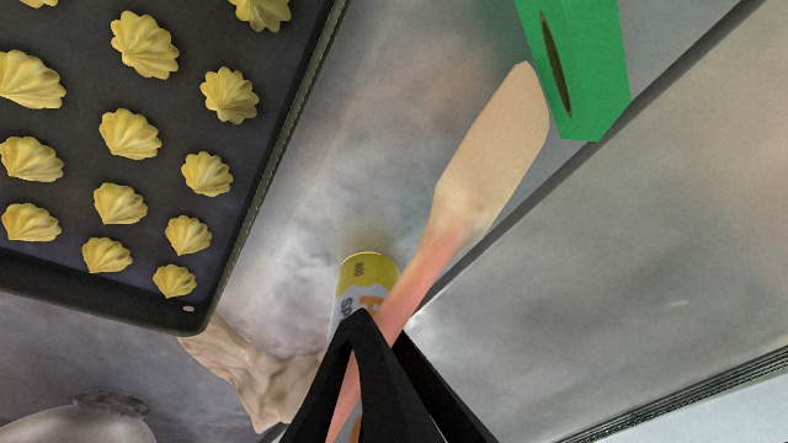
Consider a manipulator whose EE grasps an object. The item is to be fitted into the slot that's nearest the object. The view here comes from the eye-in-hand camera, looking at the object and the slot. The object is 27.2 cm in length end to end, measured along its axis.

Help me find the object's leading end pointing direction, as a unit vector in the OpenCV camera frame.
[0.57, -0.79, 0.23]

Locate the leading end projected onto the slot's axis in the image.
[550, 78]

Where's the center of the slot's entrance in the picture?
[557, 70]

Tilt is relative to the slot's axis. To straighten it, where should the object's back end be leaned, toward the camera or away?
It should be leaned away from the camera.

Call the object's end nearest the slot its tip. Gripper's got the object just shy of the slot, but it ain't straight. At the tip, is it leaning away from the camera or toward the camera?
Away

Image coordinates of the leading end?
[541, 91]

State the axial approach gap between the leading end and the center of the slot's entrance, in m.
0.0055 m

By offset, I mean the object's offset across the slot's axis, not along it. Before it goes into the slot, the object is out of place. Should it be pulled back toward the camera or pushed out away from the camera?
Pulled back

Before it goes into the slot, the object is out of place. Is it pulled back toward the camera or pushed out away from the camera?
Pushed out

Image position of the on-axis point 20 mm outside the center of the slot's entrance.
[532, 98]

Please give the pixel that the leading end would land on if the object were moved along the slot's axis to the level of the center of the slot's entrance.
[547, 84]

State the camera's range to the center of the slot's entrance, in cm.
18.3 cm

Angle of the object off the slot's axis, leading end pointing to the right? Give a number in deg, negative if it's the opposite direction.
-7

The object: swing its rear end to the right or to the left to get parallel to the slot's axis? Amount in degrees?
left, 7°
